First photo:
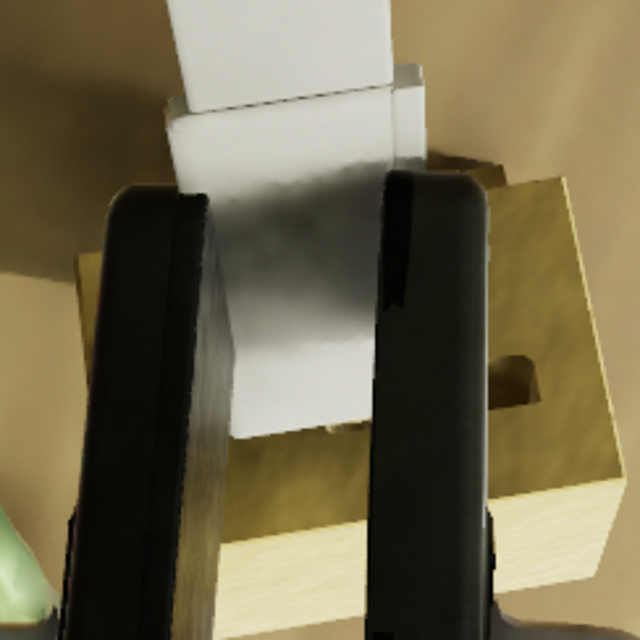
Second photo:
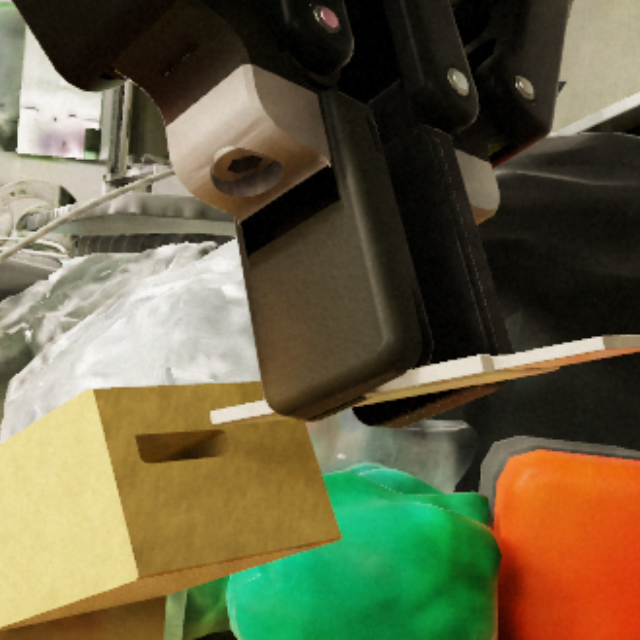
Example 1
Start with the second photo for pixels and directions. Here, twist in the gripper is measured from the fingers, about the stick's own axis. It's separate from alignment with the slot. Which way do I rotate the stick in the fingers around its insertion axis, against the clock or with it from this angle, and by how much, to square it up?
With the clock, 11°

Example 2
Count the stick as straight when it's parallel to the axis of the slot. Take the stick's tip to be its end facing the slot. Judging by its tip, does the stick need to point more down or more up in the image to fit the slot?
down

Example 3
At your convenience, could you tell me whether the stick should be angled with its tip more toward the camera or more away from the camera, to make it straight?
Toward

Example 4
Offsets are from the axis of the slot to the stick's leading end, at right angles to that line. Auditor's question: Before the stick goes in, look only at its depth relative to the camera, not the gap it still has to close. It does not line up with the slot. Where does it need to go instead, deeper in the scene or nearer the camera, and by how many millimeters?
Nearer the camera, 8 mm

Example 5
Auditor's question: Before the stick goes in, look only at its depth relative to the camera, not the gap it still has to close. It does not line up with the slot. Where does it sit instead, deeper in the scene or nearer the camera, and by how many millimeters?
Deeper in the scene, 8 mm
